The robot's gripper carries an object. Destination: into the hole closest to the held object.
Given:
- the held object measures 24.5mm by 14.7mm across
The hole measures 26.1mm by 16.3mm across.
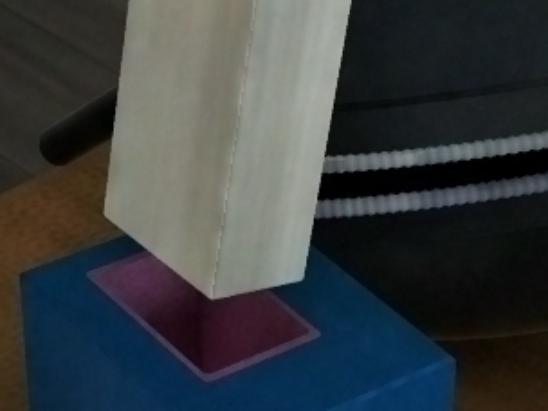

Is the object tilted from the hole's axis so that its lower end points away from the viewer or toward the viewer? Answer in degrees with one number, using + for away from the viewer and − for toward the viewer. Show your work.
If it were straight, the object would be seen about 56° from end-on
It's seen about 63° from end-on
Its upper end leans 63 - 56 = 7° away from the viewer, so its lower end points toward the viewer
Answer: -7
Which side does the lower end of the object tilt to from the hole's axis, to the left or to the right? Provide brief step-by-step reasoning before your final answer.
Lower end at [202, 248]
30 mm back along its center line: [234, 29]
If it were straight, that would be at [199, 40]
The difference has a component of 35.2 px to the right
At about 8.36 px/mm, that's 35.2 / 8.36 = 4.2 mm
Its upper end leans asin(4.2 / 30) = 8° that way, so its lower end points to the left
Answer: left
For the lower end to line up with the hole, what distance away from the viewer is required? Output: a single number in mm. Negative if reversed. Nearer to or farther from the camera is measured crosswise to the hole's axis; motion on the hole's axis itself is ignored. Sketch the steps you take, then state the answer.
Lower end at [202, 248], hole at [202, 303]
Gap along the axis ≈ 8.6 mm
Pushed straight in, it lands at [202, 303]
Its miss has a component of 0.5 px away from the viewer
Scale that way ≈ 4.47 px/mm
Offset = 0.5 / 4.47 = 0.1 mm
Answer: -0.1
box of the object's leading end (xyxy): [101, 199, 305, 302]
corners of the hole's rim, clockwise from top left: [95, 276], [198, 237], [311, 332], [206, 375]
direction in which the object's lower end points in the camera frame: [-0.19, 0.85, 0.50]
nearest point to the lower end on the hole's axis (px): [201, 249]
